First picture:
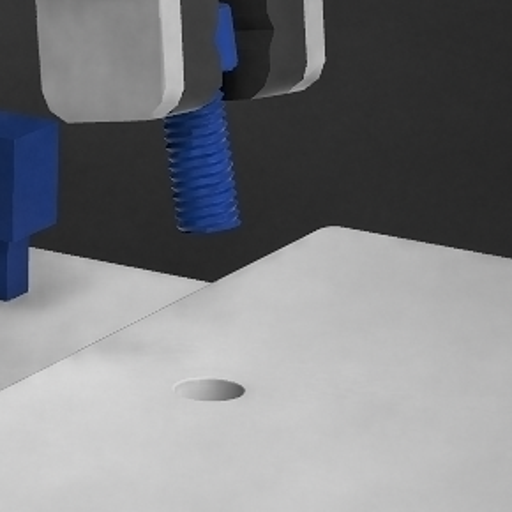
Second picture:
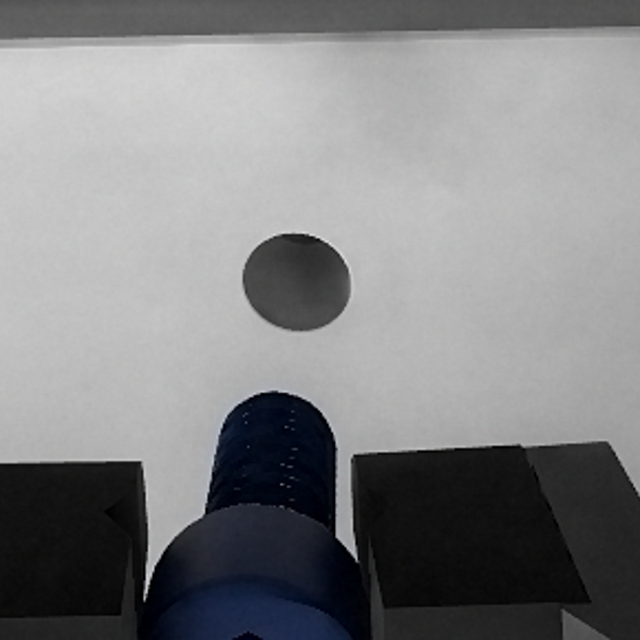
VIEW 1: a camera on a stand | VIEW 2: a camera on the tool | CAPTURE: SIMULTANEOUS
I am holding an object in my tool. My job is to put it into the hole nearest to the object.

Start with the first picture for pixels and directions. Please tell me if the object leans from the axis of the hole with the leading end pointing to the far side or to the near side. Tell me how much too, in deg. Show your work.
Leading end at (209, 227)
10 mm back along its center line: (198, 150)
If it were straight, that would be at (211, 151)
The difference has a component of 2.7 px to the far side
At about 2.13 px/mm, that's 2.7 / 2.13 = 1.3 mm
Its rear end leans asin(1.3 / 10) = 7° that way, so its leading end points to the near side
Answer: 7° to the near side
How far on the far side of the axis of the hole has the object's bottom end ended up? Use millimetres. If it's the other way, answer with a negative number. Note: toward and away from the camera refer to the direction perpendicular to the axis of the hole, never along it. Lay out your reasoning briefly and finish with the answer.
The first picture: leading end at (209, 227), hole at (209, 388)
The second picture: leading end at (277, 446), hole at (296, 282)
Let g be the gap along the axis, d the offset away from the first picture's camera, and s the offset to the right in the first picture
s ≈ -0.7 mm
In the first picture it looks 20.6 mm out along the axis: 0.95 g + 0.33 d = 20.6
In the second picture it looks -0.3 mm across the axis (right is positive): 0.8 d + 0.6 s = -0.3
Solving: g = 21.6 mm, d = 0.2 mm
Answer: 0.2
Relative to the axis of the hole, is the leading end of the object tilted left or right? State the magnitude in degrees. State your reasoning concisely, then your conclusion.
Leading end at (209, 227)
10 mm back along its center line: (198, 150)
If it were straight, that would be at (211, 151)
The difference has a component of 13.0 px left
At about 7.89 px/mm, that's 13.0 / 7.89 = 1.6 mm
Its rear end leans asin(1.6 / 10) = 9° that way, so its leading end points right
Answer: 9° right
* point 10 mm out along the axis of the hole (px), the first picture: (211, 315)
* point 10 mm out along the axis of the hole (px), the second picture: (290, 353)
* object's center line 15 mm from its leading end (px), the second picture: (265, 564)
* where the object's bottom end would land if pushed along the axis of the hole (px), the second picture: (293, 276)
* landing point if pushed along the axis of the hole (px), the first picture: (204, 388)
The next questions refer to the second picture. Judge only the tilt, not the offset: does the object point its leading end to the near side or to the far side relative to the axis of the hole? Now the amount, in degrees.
12° to the far side
